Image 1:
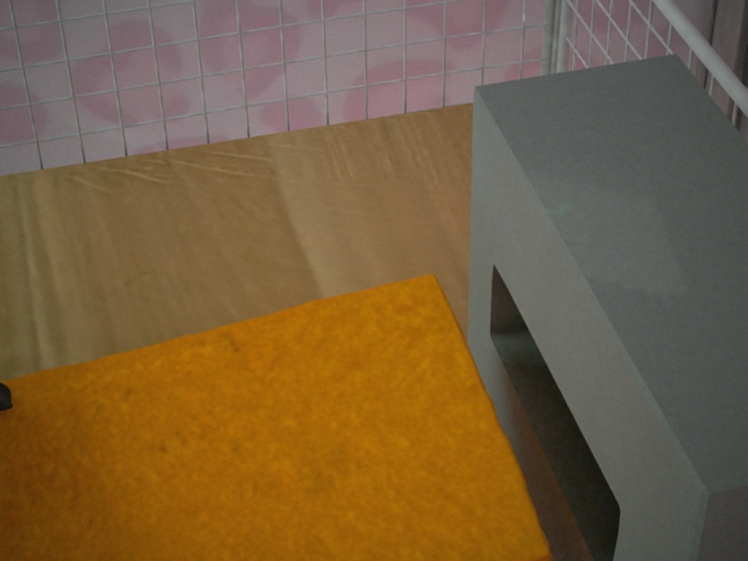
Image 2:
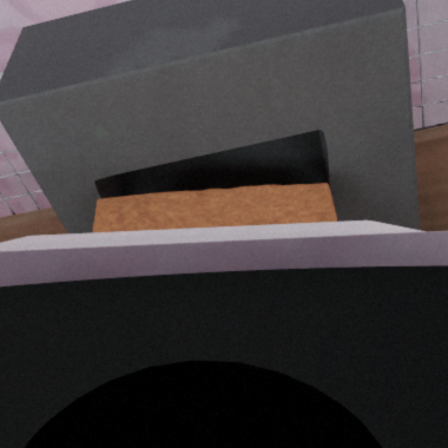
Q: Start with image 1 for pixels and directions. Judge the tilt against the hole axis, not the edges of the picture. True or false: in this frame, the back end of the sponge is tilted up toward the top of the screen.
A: False
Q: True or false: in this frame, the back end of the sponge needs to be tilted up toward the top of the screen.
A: True
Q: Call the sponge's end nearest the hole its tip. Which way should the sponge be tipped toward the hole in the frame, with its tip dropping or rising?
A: dropping
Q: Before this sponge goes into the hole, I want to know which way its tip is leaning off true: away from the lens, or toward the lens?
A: Toward the lens
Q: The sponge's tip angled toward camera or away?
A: toward
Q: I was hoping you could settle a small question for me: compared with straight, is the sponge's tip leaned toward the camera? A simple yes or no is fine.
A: Yes
